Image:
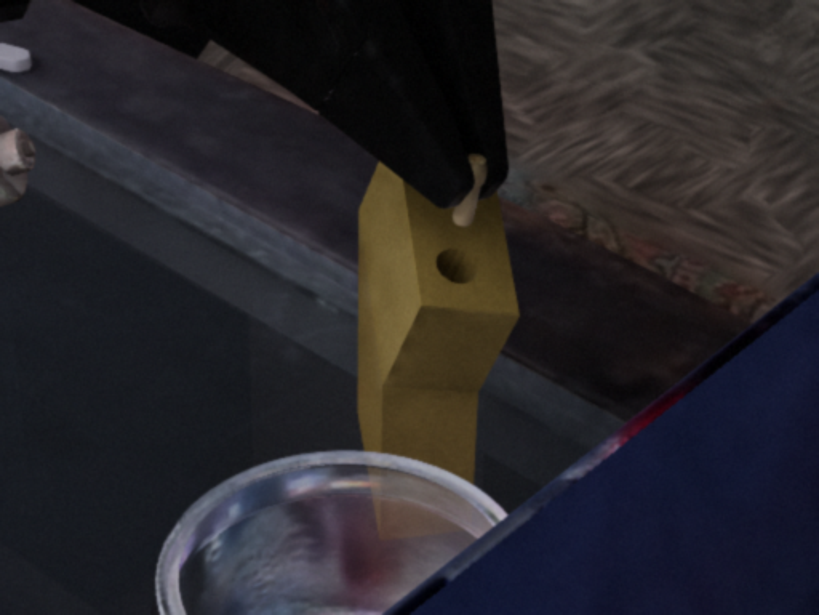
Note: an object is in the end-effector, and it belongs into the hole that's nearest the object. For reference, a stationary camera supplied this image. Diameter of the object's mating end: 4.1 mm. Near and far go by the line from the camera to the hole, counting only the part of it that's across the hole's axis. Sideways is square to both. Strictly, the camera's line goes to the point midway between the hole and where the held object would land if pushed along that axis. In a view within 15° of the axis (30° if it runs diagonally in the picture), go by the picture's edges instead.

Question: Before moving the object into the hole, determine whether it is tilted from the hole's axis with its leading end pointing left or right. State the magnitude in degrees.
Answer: 10 degrees right
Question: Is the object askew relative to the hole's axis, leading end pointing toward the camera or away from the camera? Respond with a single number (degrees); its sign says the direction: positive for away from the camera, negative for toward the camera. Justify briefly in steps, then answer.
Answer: Leading end at (462, 221)
10 mm back along its center line: (471, 181)
If it were straight, that would be at (477, 189)
The difference has a component of 5.8 px away from the camera
At about 3.61 px/mm, that's 5.8 / 3.61 = 1.6 mm
Its tail end leans asin(1.6 / 10) = 9° that way, so its leading end points toward the camera
Answer: -9
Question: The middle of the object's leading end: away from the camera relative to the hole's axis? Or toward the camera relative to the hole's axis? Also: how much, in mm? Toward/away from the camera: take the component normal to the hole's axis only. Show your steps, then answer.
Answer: Leading end at (462, 221), hole at (456, 266)
Gap along the axis ≈ 17.2 mm
Pushed straight in, it lands at (437, 272)
Its miss has a component of 14.5 px toward the camera
Scale that way ≈ 3.57 px/mm
Offset = 14.5 / 3.57 = 4.1 mm
Answer: 4.1 mm toward
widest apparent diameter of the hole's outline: 44 px
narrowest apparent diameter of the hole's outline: 32 px
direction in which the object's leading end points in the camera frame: [-0.17, 0.76, 0.63]
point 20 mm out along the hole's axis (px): (486, 206)
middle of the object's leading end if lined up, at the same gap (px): (482, 214)
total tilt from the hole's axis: 14 degrees
